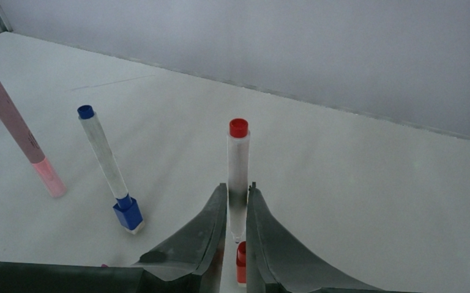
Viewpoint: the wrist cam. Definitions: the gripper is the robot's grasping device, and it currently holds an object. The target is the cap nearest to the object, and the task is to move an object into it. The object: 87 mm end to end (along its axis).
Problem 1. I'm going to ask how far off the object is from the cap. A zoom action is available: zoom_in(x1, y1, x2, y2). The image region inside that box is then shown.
zoom_in(200, 190, 300, 290)
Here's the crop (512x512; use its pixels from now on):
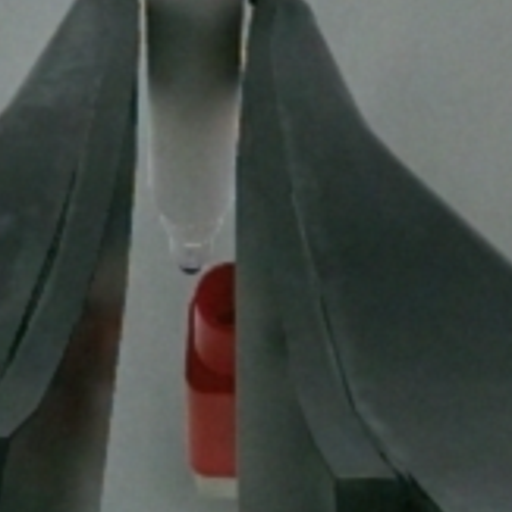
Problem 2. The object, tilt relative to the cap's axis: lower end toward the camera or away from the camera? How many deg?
0°
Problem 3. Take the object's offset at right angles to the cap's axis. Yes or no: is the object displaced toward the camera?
No
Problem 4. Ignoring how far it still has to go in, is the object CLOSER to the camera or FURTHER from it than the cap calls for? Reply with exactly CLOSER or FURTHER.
FURTHER
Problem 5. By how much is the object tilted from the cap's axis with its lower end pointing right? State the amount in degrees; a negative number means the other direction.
-1
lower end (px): [191, 267]
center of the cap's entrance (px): [233, 295]
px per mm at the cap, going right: 8.8
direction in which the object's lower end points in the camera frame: [0.00, 0.75, 0.66]
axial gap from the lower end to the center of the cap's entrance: 3 mm
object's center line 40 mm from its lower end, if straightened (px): [187, 48]
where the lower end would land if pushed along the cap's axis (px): [191, 278]
